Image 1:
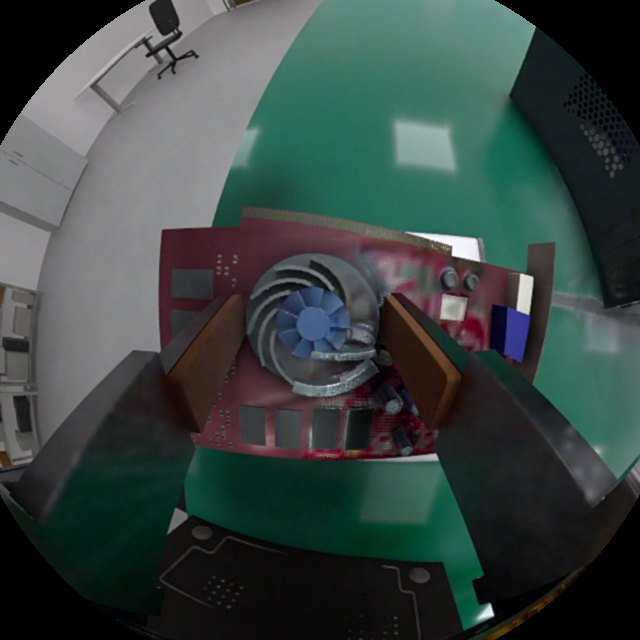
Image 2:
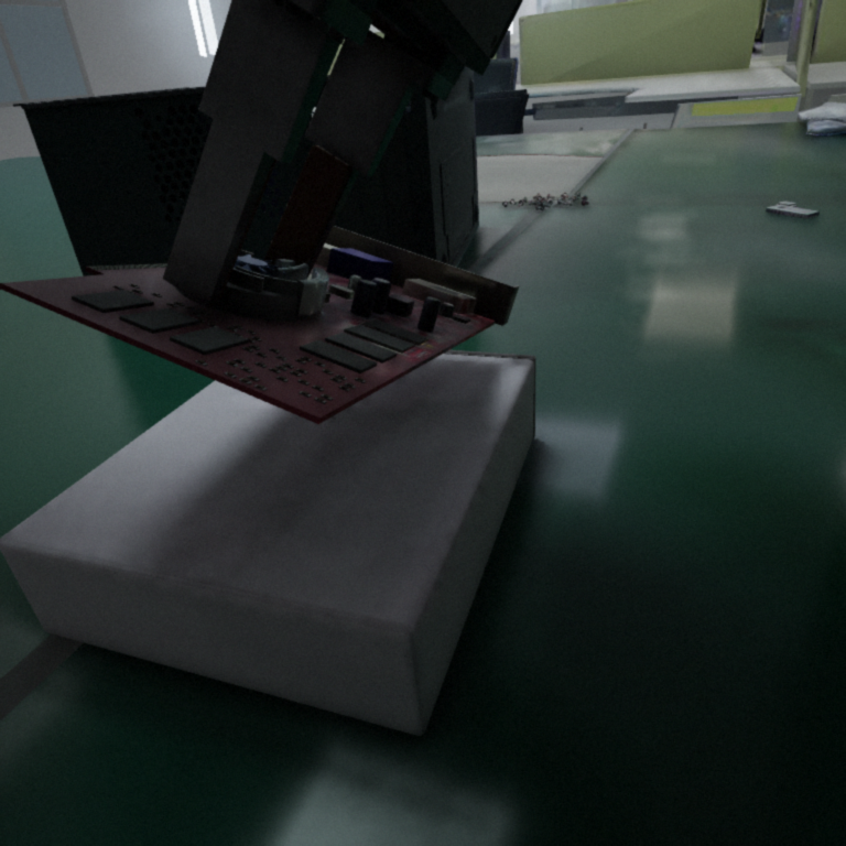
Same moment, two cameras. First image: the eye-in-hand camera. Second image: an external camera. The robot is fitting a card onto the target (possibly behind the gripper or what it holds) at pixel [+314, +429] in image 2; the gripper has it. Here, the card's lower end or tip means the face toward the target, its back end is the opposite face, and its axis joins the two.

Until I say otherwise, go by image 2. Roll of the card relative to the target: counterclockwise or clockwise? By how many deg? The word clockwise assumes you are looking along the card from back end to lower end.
1 deg clockwise

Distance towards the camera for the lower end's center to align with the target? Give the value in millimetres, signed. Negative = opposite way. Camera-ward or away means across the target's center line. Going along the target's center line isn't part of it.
1.9

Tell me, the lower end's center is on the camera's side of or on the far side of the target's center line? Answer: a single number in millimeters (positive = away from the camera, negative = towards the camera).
1.9

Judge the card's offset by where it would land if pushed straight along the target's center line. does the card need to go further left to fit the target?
yes

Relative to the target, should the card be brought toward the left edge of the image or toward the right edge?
It should be brought toward the left edge.

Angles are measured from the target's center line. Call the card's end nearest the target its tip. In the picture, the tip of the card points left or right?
left

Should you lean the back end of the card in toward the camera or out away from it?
toward

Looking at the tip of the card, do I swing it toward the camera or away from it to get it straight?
Away
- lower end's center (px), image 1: [368, 356]
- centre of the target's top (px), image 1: [356, 343]
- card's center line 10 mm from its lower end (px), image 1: [374, 365]
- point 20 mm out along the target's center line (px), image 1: [355, 342]
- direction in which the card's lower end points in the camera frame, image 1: [-0.04, -0.18, 0.98]
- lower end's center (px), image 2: [314, 307]
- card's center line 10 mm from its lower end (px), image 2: [319, 281]
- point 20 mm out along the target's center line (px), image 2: [305, 384]
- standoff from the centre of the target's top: 49.0 mm
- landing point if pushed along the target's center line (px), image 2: [334, 423]
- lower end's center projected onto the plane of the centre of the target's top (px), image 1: [366, 354]

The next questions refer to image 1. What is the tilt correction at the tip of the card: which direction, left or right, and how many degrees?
Right, 12°
